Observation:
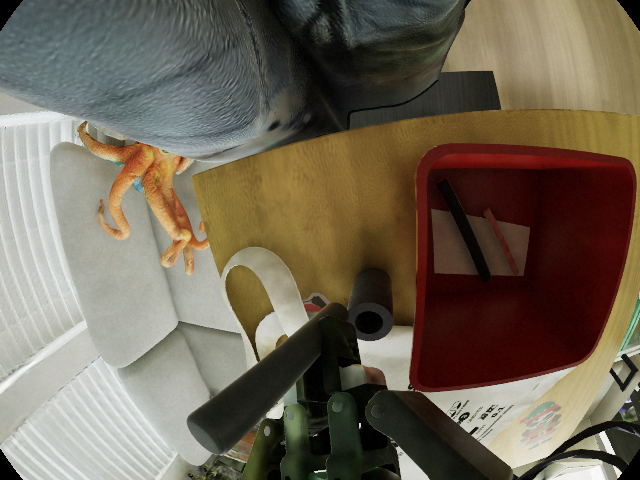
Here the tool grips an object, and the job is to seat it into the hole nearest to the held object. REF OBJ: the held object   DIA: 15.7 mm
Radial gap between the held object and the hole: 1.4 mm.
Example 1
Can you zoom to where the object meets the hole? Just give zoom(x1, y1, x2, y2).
zoom(260, 220, 440, 400)
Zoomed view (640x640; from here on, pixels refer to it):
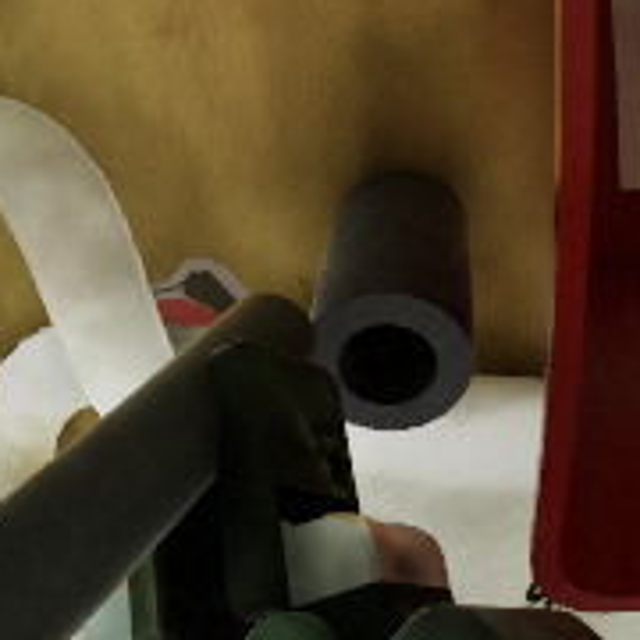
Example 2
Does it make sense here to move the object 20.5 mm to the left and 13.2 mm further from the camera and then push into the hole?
No. That move goes the wrong way. Tilt the object's rear end 13° to the right and 8° further from the camera, pivoting on its leading end. Move the object 20.5 mm to the right and 13.2 mm further from the camera. Then slide it straight in.
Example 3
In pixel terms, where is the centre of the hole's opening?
[387, 365]
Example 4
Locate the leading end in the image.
[274, 333]
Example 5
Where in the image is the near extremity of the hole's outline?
[396, 324]
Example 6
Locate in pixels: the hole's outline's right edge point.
[436, 374]
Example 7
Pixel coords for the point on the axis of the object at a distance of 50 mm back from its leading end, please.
[124, 484]
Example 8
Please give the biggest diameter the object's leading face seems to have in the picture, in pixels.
95 px
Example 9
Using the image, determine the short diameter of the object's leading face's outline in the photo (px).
80 px
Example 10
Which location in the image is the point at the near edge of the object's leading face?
[282, 291]
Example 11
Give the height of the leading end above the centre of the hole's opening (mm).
15.0 mm
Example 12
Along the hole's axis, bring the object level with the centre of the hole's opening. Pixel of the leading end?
[288, 287]
